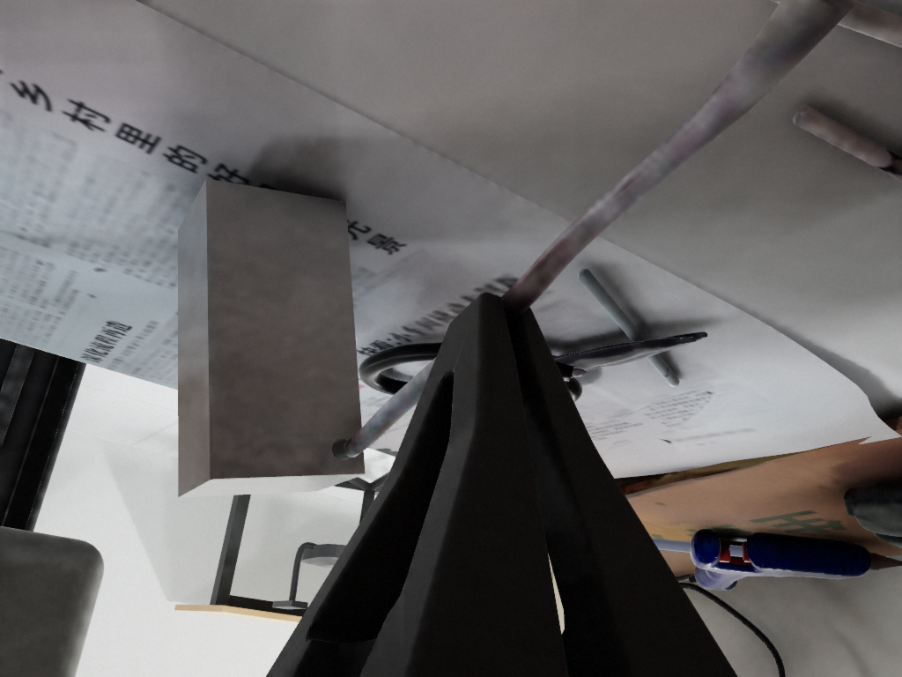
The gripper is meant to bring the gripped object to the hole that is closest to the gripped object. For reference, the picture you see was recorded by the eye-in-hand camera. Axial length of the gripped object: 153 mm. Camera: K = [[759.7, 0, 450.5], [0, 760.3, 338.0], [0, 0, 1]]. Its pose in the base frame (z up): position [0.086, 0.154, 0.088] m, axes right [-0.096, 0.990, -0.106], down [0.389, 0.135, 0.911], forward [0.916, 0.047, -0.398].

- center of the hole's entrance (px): (342, 449)
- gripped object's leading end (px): (351, 449)
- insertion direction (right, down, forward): [-0.51, 0.29, 0.81]
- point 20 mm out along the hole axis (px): (374, 435)
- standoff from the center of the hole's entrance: 6.0 mm
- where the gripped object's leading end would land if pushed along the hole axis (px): (342, 453)
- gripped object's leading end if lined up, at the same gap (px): (351, 445)

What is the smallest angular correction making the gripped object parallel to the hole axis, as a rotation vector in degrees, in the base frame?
[3, 7, -5]

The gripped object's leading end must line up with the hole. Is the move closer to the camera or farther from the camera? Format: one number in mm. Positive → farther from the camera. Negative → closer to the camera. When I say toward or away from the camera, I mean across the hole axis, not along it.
+0.3

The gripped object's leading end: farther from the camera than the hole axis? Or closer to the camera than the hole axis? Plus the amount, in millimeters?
0.3 mm closer

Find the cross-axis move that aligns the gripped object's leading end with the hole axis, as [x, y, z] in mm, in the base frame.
[-0.1, -0.2, -0.9]

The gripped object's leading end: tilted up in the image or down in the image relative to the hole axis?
down

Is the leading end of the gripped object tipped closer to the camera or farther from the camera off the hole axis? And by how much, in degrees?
0 degrees

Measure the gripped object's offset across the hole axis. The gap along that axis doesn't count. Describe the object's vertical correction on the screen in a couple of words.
Move it up

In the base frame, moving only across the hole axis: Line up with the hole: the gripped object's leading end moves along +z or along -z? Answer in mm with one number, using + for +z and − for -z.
-0.9
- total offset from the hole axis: 1.0 mm
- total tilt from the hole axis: 9 degrees
